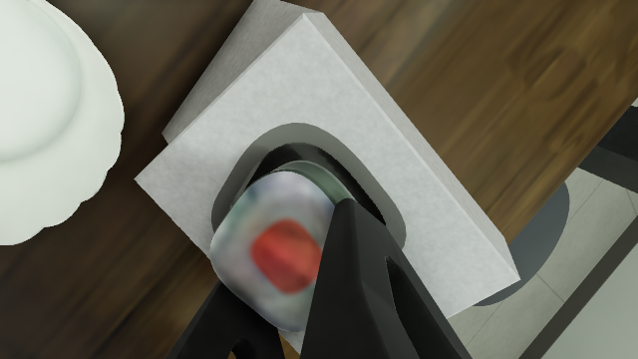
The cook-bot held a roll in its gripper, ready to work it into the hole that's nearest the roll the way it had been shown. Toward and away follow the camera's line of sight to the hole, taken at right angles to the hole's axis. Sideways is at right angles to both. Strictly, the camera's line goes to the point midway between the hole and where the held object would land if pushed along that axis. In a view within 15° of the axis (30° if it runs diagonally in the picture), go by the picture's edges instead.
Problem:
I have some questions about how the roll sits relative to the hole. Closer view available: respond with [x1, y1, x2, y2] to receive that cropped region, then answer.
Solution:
[160, 39, 480, 359]
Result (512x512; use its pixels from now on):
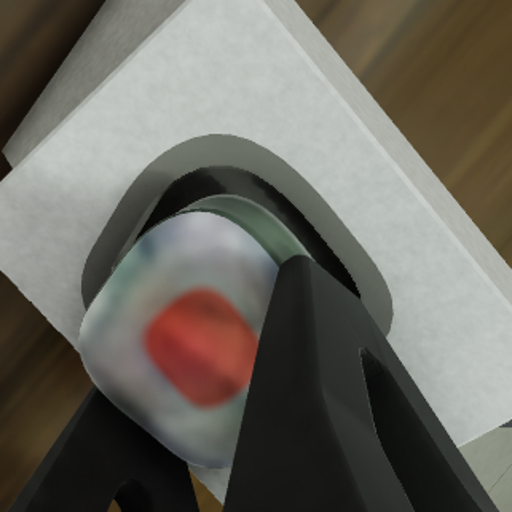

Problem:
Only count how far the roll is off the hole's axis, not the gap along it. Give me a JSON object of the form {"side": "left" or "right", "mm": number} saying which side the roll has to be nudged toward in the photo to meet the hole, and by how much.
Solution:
{"side": "left", "mm": 2}

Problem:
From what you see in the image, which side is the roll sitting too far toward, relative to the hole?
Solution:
The right

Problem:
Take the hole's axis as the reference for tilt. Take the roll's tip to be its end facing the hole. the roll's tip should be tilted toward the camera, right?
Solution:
yes

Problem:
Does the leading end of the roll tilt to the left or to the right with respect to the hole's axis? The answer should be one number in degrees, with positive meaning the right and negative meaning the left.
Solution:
7.1

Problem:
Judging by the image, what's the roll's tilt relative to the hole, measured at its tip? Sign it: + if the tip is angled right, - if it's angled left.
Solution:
7.1°
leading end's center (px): (232, 315)
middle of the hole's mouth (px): (229, 292)
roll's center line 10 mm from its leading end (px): (210, 339)
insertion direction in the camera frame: [0.20, -0.35, 0.92]
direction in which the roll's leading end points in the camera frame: [0.27, -0.21, 0.94]
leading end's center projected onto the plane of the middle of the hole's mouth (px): (240, 299)
